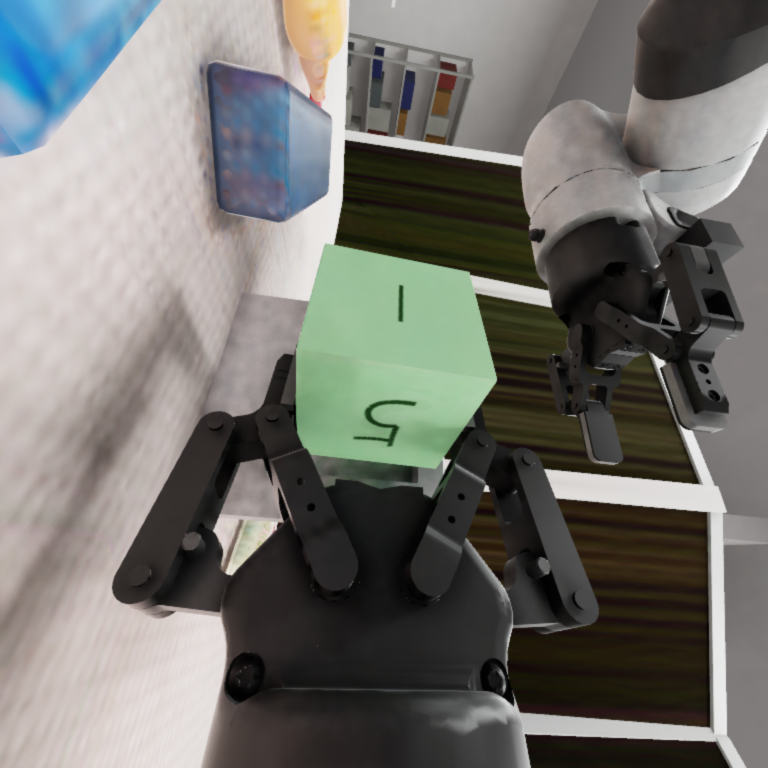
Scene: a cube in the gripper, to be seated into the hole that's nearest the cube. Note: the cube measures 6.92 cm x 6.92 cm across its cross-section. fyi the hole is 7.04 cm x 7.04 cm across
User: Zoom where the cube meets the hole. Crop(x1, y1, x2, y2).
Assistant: crop(160, 240, 490, 570)
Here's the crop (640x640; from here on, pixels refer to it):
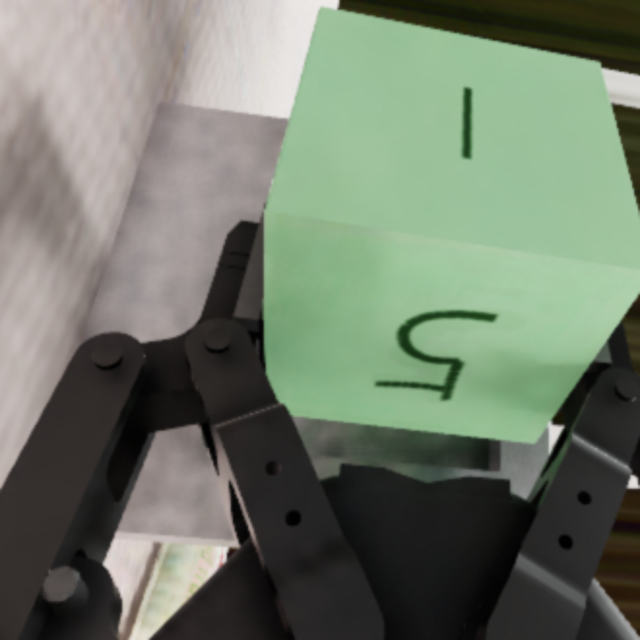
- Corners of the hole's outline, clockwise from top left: (284, 223), (503, 250), (500, 472), (240, 449)
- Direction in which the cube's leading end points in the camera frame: [-0.20, 0.63, 0.75]
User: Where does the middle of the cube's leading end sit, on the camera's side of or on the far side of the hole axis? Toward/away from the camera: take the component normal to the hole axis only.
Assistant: Far side
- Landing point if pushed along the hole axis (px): (405, 333)
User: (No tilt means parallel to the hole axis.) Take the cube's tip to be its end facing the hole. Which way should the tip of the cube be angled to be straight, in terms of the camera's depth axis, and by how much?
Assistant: Away from the camera, 14°
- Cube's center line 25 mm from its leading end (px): (425, 261)
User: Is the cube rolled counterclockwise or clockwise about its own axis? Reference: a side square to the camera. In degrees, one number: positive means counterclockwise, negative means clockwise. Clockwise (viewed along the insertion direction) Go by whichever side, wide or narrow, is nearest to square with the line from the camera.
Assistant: 10
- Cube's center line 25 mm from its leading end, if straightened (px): (418, 279)
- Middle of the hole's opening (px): (385, 339)
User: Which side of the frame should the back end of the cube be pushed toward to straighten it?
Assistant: Left
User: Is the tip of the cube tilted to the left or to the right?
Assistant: The tip is tilted to the left.
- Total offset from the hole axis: 6 mm
